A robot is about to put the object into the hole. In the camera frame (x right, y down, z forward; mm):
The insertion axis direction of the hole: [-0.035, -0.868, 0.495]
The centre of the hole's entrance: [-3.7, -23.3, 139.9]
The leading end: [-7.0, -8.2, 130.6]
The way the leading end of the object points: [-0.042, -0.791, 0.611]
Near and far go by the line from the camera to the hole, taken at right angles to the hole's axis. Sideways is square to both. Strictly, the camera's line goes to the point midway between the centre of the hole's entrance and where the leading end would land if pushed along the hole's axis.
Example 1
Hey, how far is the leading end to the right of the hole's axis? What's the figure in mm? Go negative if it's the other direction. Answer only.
-3.9

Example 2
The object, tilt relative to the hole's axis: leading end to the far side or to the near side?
Far side

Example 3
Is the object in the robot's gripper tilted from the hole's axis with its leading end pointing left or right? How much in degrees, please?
Left, 0.2°
